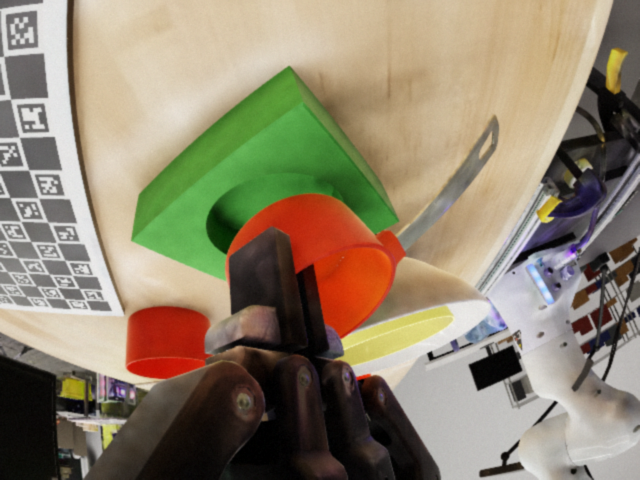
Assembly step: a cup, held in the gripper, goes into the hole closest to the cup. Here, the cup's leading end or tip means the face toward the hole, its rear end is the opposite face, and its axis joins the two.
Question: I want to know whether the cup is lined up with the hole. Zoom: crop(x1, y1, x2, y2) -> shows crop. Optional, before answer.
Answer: crop(160, 70, 450, 360)
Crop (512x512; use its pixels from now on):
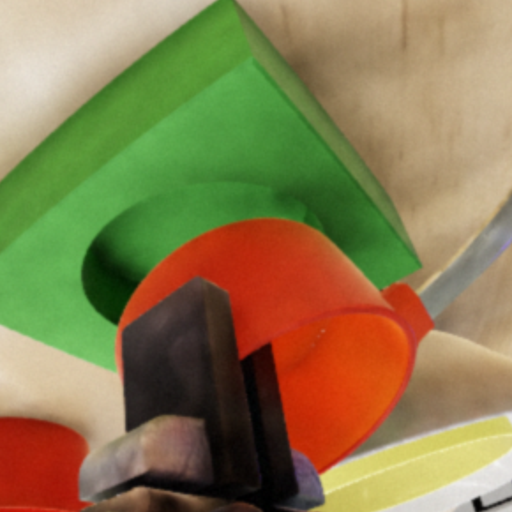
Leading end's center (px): (232, 320)
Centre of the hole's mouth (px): (206, 273)
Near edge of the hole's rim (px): (188, 184)
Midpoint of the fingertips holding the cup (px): (191, 321)
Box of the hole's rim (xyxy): [81, 182, 327, 339]
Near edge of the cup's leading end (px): (208, 225)
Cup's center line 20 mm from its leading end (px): (270, 376)
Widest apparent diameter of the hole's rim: 248 px
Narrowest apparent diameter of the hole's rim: 153 px
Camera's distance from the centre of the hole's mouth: 14.9 cm
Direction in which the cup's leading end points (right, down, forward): [-0.48, -0.61, 0.64]
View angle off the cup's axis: 49°
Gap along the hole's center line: 17 mm
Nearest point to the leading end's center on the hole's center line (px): (216, 326)
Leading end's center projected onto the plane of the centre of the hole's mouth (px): (221, 267)
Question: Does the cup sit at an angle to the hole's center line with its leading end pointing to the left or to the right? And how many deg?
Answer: 16° left
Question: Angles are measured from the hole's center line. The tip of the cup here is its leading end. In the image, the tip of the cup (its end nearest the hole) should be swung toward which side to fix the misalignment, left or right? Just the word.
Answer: right
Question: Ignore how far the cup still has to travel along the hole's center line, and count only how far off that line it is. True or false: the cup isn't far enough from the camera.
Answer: True
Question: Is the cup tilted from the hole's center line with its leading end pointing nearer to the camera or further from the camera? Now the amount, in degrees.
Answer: 11° further
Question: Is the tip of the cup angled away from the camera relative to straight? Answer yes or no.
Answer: yes
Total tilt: 20°
